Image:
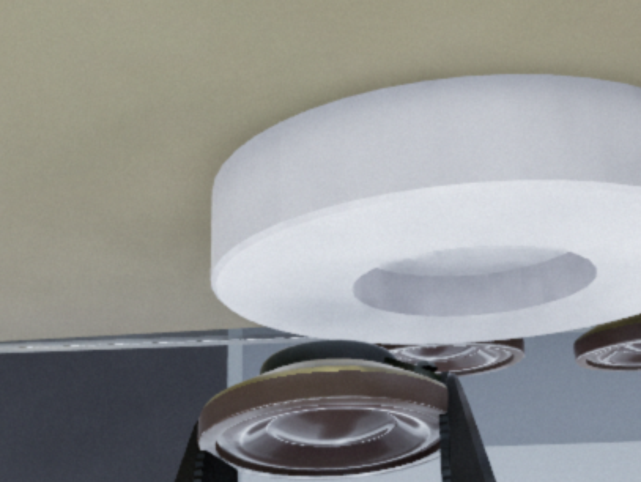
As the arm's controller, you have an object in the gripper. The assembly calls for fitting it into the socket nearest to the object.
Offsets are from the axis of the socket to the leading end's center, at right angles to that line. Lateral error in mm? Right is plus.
-19.6 mm

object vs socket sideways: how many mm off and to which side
19.6 mm, left

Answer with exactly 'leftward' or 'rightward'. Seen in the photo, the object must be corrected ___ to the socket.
rightward

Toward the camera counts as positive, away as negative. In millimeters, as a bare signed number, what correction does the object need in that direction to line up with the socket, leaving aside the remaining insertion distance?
-1.5

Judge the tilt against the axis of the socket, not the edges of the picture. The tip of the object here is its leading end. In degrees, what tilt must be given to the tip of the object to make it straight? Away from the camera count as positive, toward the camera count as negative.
-10°

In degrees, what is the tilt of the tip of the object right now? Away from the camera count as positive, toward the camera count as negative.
+10°
